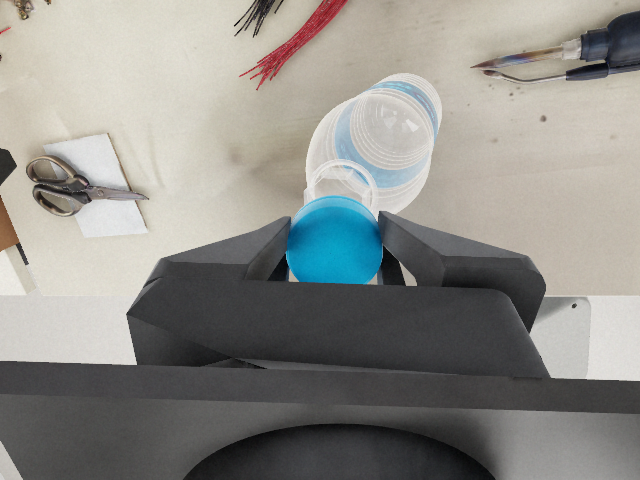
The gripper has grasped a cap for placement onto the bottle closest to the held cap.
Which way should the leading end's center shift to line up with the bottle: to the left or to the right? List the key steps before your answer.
Leading end at x=334, y=238, bottle at x=334, y=205
Gap along the axis ≈ 22.0 mm
Pushed straight on, it lands at x=348, y=215
Its miss has a component of 14.8 px to the right
Scale that way ≈ 2.44 px/mm
Offset = 14.8 / 2.44 = 6.1 mm
Answer: Left
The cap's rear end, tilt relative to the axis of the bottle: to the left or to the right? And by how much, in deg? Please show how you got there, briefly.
Leading end at x=334, y=238
10 mm back along its center line: x=334, y=249
If it were straight, that would be at x=326, y=250
The difference has a component of 7.3 px to the right
At about 2.88 px/mm, that's 7.3 / 2.88 = 2.5 mm
Its rear end leans asin(2.5 / 10) = 14° that way, so its leading end points to the left
Answer: Right, 14°
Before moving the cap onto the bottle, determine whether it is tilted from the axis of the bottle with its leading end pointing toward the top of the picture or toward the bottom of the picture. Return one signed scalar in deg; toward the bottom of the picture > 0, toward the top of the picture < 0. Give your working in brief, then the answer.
Leading end at x=334, y=238
10 mm back along its center line: x=334, y=249
If it were straight, that would be at x=326, y=250
The difference has a component of 1.8 px toward the top of the picture
At about 2.64 px/mm, that's 1.8 / 2.64 = 0.7 mm
Its rear end leans asin(0.7 / 10) = 4° that way, so its leading end points toward the bottom of the picture
Answer: 4
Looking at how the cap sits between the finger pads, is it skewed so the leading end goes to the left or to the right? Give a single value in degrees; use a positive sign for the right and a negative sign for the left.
1
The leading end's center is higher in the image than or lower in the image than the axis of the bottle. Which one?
Lower
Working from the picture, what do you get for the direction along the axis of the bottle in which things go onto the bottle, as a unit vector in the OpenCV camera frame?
[0.29, -0.42, 0.86]
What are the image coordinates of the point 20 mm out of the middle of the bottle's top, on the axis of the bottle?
x=319, y=225
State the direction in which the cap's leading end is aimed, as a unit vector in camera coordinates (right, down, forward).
[0.03, -0.37, 0.93]
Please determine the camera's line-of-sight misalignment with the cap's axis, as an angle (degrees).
22°
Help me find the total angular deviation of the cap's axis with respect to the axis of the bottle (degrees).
15°
